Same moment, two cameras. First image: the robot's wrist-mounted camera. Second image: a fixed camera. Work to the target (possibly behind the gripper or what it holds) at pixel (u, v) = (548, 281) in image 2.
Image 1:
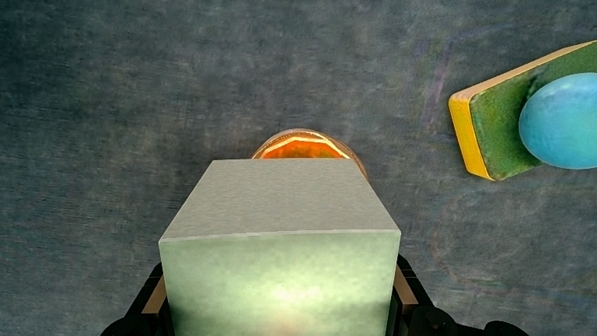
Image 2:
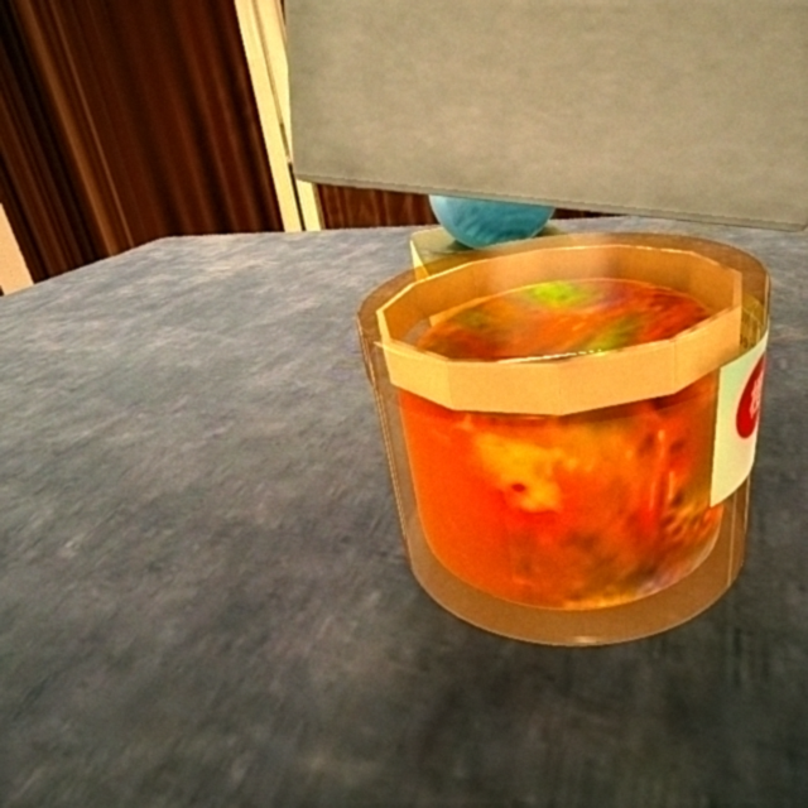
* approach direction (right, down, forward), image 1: [-0.05, -0.17, 0.98]
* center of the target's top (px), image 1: (304,198)

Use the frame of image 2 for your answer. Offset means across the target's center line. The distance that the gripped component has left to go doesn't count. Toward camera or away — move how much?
13 mm away from the camera.
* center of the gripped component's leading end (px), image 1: (284,219)
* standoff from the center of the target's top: 26 mm

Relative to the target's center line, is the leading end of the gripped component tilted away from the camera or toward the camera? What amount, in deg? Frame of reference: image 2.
away, 2°

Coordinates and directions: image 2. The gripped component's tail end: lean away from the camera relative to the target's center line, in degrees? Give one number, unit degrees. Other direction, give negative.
-2
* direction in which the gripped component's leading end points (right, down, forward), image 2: [-0.03, 0.87, 0.49]
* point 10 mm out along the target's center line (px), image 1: (305,203)

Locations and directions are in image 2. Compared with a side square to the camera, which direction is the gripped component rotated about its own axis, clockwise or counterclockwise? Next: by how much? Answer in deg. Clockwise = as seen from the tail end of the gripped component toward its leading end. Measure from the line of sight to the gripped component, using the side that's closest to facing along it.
clockwise, 5°

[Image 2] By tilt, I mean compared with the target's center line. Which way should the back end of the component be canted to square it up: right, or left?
It should be canted left.

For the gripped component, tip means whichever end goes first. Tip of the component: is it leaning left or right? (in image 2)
Left.
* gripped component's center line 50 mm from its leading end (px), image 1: (284,286)

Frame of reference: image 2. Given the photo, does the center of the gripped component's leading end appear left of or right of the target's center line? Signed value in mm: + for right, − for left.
2

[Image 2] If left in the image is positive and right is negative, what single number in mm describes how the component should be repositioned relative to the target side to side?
+2 mm
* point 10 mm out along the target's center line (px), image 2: (545,235)
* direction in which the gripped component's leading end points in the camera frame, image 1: [-0.04, -0.37, 0.93]
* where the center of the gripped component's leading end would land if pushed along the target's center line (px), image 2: (561,299)
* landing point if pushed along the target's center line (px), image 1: (284,205)
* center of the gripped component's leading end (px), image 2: (552,165)
